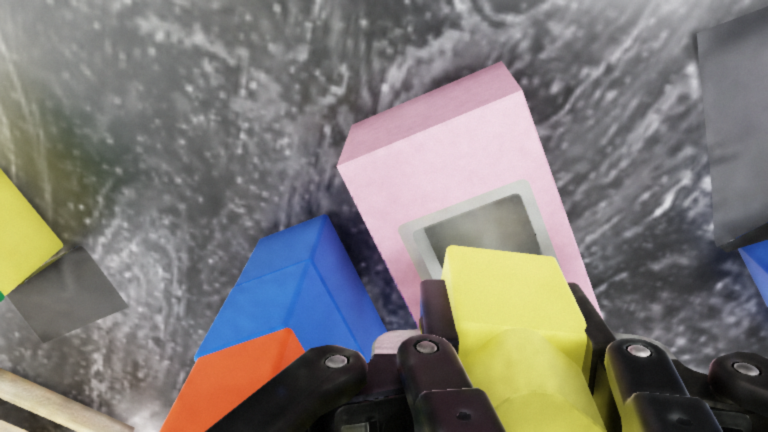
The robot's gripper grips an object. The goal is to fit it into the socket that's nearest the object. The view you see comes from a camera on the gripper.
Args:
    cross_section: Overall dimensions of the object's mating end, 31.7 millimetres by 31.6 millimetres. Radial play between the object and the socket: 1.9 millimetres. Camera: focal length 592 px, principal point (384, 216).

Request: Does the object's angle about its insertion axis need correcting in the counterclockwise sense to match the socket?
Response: Yes.

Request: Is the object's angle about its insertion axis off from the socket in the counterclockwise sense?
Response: No.

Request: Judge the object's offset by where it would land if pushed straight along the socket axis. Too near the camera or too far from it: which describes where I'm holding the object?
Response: Too far from it.

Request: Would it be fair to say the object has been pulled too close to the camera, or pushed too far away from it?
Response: pushed
